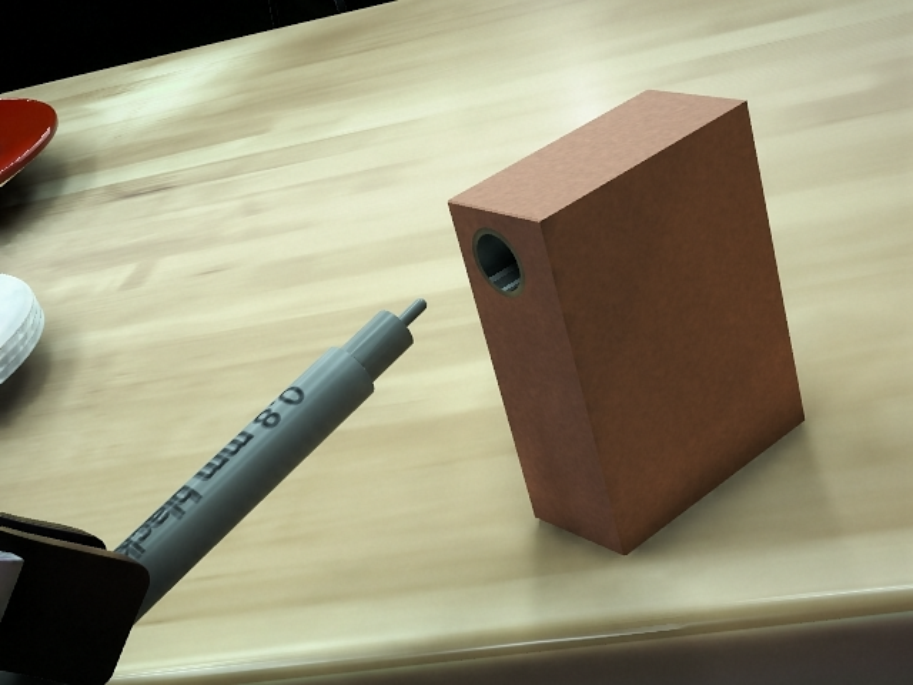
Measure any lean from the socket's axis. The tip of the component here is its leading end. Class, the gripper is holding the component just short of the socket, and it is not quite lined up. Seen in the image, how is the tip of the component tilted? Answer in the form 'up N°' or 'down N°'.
up 12°

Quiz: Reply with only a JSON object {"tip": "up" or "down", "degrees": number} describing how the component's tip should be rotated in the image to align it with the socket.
{"tip": "down", "degrees": 12}

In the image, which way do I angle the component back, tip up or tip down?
Tip down

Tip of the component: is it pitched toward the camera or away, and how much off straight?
Toward, 4°

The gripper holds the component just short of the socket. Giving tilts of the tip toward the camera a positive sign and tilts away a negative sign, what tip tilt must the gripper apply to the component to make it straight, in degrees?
-4°

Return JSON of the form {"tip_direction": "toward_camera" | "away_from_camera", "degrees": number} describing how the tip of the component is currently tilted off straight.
{"tip_direction": "toward_camera", "degrees": 4}

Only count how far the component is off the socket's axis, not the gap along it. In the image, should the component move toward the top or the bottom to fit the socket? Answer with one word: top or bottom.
bottom

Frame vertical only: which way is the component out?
Toward the top

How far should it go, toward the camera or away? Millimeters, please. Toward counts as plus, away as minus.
-2.2 mm

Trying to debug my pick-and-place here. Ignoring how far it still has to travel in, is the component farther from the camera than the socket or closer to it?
Closer
